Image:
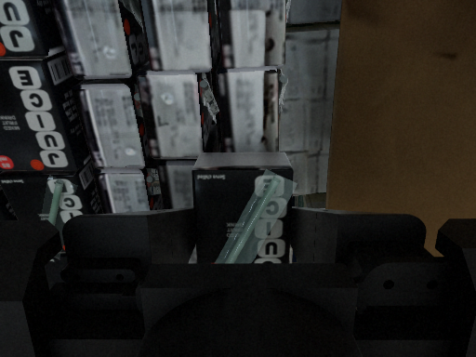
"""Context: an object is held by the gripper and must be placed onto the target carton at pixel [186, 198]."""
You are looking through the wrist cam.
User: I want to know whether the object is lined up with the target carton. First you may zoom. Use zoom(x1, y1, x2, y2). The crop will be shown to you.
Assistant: zoom(100, 60, 370, 330)
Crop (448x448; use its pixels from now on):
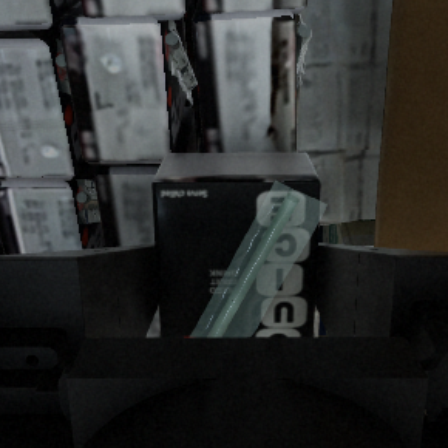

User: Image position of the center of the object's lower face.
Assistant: (236, 235)

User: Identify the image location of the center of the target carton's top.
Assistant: (143, 229)

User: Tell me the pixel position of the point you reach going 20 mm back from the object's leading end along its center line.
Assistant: (236, 260)

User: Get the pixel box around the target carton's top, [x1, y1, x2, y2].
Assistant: [90, 169, 188, 281]

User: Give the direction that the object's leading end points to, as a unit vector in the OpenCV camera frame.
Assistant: [0.02, -0.33, 0.94]

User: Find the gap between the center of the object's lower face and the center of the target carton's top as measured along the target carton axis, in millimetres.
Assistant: 9.6

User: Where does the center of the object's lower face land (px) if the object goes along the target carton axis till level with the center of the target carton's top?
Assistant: (237, 219)

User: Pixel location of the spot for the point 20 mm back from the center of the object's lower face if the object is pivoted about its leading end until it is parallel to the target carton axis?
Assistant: (236, 272)

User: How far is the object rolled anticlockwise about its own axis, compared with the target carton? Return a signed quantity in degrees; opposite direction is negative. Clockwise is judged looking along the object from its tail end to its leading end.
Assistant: 0

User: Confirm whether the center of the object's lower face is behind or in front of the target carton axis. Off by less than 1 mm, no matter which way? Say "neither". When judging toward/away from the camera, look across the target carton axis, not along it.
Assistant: In front

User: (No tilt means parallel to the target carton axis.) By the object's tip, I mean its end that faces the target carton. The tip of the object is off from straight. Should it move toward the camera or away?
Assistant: toward
